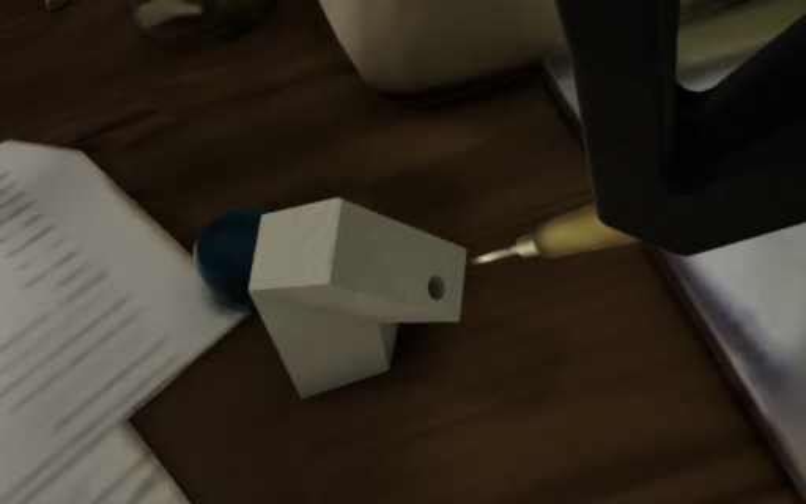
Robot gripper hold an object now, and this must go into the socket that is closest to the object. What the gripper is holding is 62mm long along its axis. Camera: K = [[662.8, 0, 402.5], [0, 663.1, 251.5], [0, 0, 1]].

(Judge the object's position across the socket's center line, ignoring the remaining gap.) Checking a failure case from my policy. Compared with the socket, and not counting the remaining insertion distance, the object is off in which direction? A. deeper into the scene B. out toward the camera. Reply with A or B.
B
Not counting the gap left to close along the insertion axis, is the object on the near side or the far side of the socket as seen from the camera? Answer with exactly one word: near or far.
near
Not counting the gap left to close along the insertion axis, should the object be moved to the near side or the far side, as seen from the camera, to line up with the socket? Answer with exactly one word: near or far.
far
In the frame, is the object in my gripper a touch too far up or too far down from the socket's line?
up
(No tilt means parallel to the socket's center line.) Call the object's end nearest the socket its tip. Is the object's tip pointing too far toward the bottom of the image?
Yes
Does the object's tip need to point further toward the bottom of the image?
No
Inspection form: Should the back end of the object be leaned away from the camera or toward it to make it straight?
The back end should be leaned 9° away from the camera.
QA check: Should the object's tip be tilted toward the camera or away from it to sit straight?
The tip should be tilted 9° toward the camera.
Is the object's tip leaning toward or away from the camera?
It's leaning away from the camera.
